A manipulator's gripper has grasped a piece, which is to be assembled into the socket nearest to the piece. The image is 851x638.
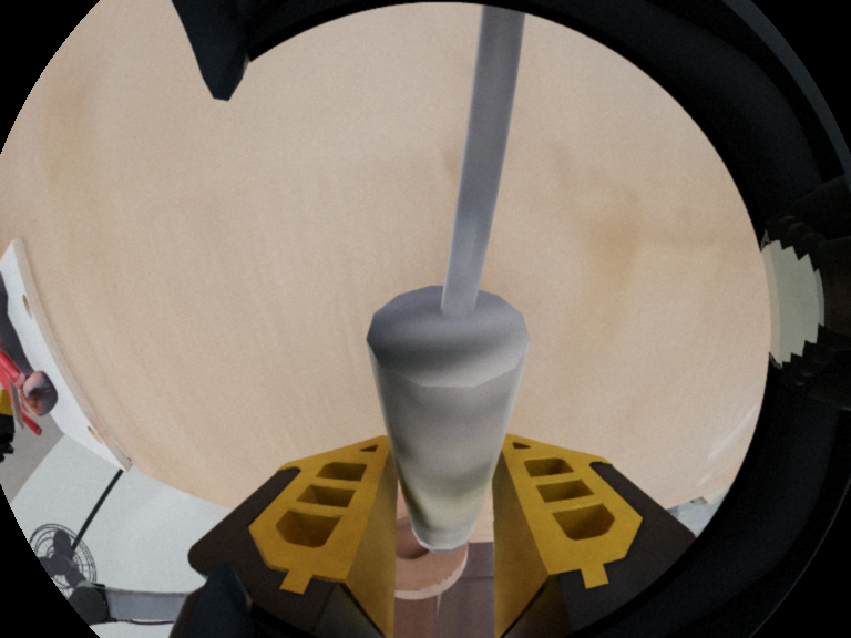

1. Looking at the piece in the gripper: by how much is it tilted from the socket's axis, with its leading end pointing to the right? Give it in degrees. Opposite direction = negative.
-1
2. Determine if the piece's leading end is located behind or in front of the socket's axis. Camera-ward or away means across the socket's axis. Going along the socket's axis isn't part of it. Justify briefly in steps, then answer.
Leading end at [443, 526], socket at [409, 537]
Gap along the axis ≈ 31.8 mm
Pushed straight in, it lands at [444, 549]
Its miss has a component of 17.7 px toward the viewer
Scale that way ≈ 1.6 px/mm
Offset = 17.7 / 1.6 = 11.1 mm
=> in front
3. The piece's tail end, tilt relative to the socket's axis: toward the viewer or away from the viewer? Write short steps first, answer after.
Leading end at [443, 526]
50 mm back along its center line: [447, 485]
If it were straight, that would be at [438, 463]
The difference has a component of 21.6 px toward the viewer
At about 2.47 px/mm, that's 21.6 / 2.47 = 8.7 mm
Its tail end leans asin(8.7 / 50) = 10° that way, so its leading end points away from the viewer
=> toward
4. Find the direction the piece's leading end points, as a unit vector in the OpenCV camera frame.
[0.02, 0.80, 0.60]
